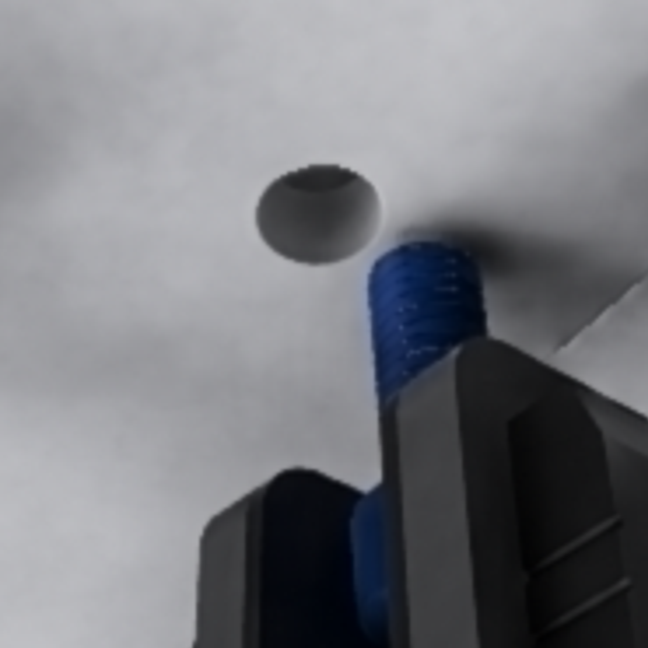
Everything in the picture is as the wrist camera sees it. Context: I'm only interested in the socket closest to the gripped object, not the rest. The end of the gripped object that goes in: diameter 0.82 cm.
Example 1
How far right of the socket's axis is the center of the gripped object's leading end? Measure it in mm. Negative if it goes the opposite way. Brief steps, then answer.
Leading end at [423, 274], socket at [320, 216]
Gap along the axis ≈ 1.5 mm
Pushed straight in, it lands at [421, 260]
Its miss has a component of 96.7 px right
Scale that way ≈ 13.87 px/mm
Offset = 96.7 / 13.87 = 7.0 mm
So: 7.0
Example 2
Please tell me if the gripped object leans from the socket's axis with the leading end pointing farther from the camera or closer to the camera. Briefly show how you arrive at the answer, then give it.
If it were straight, the gripped object would be seen about 40° from end-on
It's seen about 51° from end-on
Its tail end leans 51 - 40 = 11° farther from the camera, so its leading end points closer to the camera
So: Closer
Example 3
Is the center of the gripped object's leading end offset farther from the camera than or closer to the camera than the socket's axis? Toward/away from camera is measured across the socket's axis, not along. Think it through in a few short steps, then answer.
Leading end at [423, 274], socket at [320, 216]
Gap along the axis ≈ 1.5 mm
Pushed straight in, it lands at [421, 260]
Its miss has a component of 53.4 px farther from the camera
Scale that way ≈ 10.76 px/mm
Offset = 53.4 / 10.76 = 5.0 mm
So: Farther
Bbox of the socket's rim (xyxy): [258, 167, 382, 264]
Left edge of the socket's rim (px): [257, 222]
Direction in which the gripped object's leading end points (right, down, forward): [-0.07, -0.64, 0.77]
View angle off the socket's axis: 38°
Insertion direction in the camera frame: [-0.07, -0.48, 0.88]
